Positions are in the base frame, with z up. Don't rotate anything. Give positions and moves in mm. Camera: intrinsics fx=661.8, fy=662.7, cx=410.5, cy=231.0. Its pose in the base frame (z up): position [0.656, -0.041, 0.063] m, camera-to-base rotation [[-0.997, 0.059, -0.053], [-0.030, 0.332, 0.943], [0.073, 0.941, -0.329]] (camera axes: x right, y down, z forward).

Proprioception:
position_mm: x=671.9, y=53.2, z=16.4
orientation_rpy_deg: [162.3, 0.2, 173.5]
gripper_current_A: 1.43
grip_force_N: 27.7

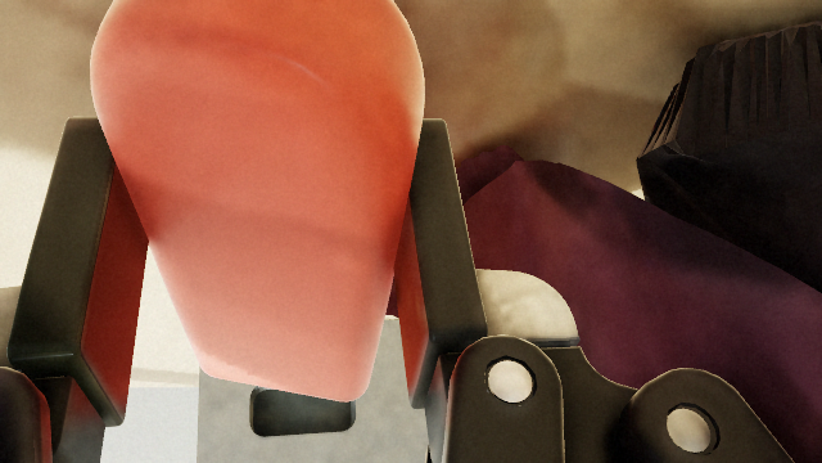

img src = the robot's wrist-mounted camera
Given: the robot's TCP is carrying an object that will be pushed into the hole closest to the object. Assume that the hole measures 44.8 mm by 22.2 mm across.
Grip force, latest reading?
27.7 N

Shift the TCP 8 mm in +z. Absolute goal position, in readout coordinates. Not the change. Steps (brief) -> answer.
Now at x=671.9, y=53.2, z=16.4
Move by x=0.0, y=0.0, z=8.0
x: 671.9 + 0.0 = 671.9
y: 53.2 + 0.0 = 53.2
z: 16.4 + 8.0 = 24.4
=> x=671.9, y=53.2, z=24.4

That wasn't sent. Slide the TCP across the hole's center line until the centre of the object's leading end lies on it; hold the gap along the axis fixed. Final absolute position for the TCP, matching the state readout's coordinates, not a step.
x=667.0, y=53.8, z=19.5
